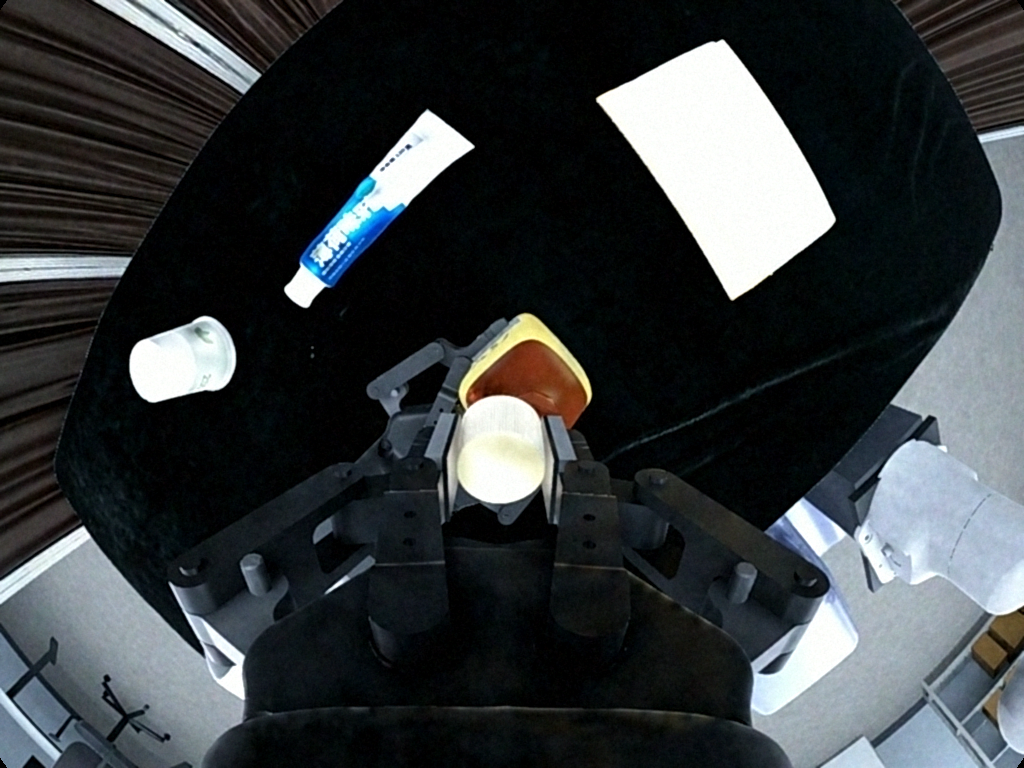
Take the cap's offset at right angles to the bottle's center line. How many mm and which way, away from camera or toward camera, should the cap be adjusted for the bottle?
3.5 mm away from the camera.

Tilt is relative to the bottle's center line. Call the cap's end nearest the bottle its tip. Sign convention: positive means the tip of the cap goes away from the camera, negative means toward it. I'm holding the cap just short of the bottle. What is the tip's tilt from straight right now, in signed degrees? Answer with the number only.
-13.0

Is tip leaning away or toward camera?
toward

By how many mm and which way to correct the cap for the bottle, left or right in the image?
12.1 mm right
